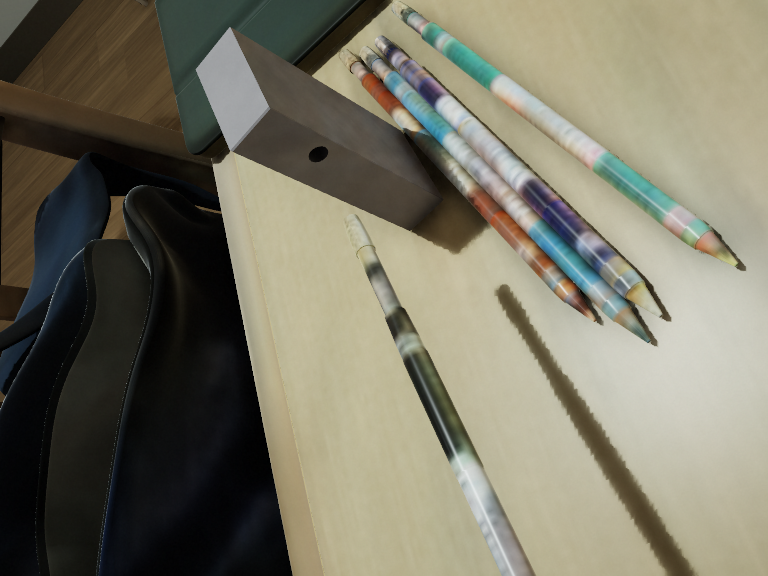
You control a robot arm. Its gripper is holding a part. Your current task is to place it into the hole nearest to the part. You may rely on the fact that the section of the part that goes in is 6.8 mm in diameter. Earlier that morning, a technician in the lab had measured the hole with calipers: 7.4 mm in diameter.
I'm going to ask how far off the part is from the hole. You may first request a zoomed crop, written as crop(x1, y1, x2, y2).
crop(270, 100, 470, 300)
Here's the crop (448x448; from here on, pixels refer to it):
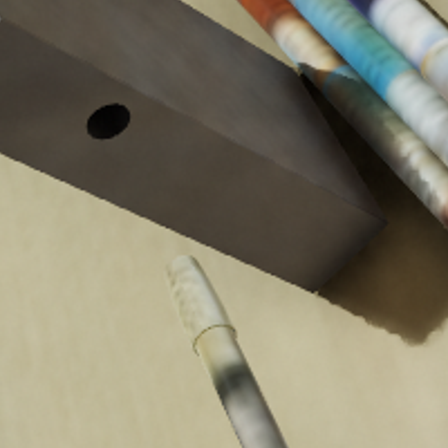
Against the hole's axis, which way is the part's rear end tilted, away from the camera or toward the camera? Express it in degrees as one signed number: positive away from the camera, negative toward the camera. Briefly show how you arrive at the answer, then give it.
Leading end at (179, 266)
30 mm back along its center line: (250, 416)
If it were straight, that would be at (258, 420)
The difference has a component of 6.3 px toward the camera
At about 3.79 px/mm, that's 6.3 / 3.79 = 1.7 mm
Its rear end leans asin(1.7 / 30) = 3° that way, so its leading end points away from the camera
So: -3
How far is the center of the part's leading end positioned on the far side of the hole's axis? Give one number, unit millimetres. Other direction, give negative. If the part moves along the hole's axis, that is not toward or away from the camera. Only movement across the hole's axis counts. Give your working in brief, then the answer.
Leading end at (179, 266), hole at (108, 121)
Gap along the axis ≈ 30.1 mm
Pushed straight in, it lands at (110, 131)
Its miss has a component of 9.1 px away from the camera
Scale that way ≈ 4.39 px/mm
Offset = 9.1 / 4.39 = 2.1 mm
So: +2.1
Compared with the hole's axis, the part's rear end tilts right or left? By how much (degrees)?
left, 1°
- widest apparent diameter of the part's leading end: 38 px
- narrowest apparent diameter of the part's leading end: 25 px
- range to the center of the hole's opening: 27.0 cm
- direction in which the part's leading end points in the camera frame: [-0.35, -0.74, 0.57]
